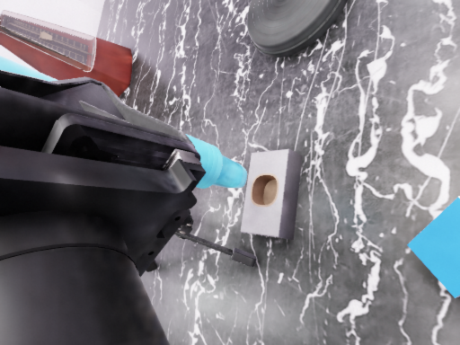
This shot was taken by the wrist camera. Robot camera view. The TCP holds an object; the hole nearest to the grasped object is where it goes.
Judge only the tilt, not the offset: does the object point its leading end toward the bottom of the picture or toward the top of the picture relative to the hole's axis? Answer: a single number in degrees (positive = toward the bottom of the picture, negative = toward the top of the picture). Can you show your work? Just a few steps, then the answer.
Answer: Leading end at [240, 178]
30 mm back along its center line: [213, 169]
If it were straight, that would be at [213, 168]
The difference has a component of 0.0 px toward the bottom of the picture
At about 1.37 px/mm, that's 0.0 / 1.37 = 0.0 mm
Its tail end leans asin(0.0 / 30) = 0° that way
Answer: 0
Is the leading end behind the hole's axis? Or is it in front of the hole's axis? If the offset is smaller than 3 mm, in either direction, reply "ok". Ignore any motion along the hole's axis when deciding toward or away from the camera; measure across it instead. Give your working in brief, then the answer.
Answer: Leading end at [240, 178], hole at [264, 189]
Gap along the axis ≈ 26.6 mm
Pushed straight in, it lands at [261, 185]
Its miss has a component of 3.8 px away from the viewer
Scale that way ≈ 0.9 px/mm
Offset = 3.8 / 0.9 = 4.2 mm
Answer: Behind
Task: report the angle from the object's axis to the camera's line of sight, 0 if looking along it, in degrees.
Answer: 44
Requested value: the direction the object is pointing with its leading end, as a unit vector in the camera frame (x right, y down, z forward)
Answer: [0.69, 0.24, 0.69]
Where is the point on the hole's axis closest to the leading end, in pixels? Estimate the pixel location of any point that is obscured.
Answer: [243, 182]
